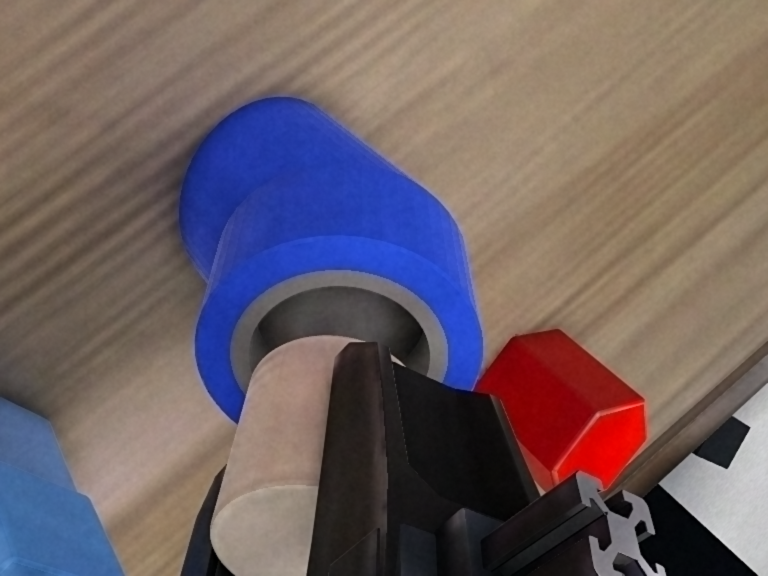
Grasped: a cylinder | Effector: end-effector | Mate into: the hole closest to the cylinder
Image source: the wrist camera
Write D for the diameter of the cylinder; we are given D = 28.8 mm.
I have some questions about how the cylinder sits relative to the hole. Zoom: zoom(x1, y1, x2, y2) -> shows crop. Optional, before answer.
zoom(160, 150, 530, 520)
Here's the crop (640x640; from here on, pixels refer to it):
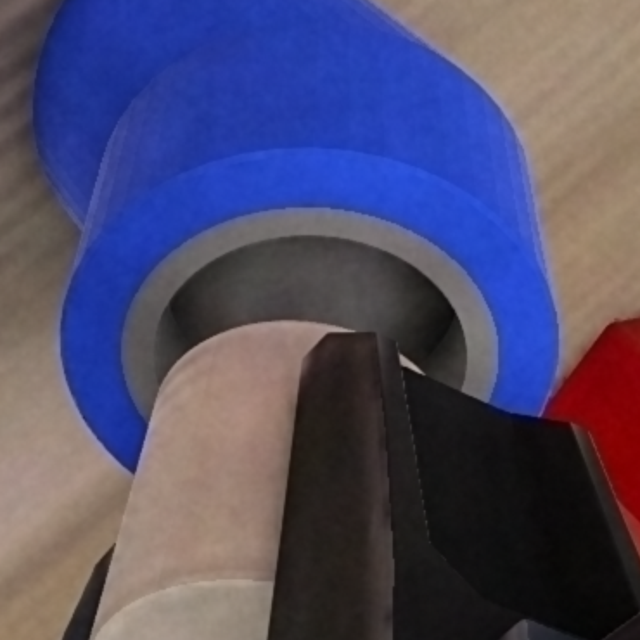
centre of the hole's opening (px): (310, 363)
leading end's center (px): (304, 427)
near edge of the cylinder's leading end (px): (307, 316)
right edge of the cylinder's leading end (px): (453, 442)
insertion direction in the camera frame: [-0.02, -0.58, 0.82]
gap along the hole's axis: 7.4 mm
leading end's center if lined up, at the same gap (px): (308, 413)
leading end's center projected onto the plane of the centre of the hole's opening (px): (306, 377)

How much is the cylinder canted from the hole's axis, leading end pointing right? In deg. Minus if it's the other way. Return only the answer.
5

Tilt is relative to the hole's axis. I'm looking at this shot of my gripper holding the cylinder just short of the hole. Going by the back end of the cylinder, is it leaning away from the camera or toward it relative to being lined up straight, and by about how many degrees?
Away from the camera, 4°

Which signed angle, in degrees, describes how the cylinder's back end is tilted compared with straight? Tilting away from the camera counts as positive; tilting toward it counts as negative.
+4°

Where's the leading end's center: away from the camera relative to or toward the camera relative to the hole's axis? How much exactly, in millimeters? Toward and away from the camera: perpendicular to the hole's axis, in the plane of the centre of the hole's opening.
away, 1.8 mm

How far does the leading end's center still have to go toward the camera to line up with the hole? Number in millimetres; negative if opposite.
1.8
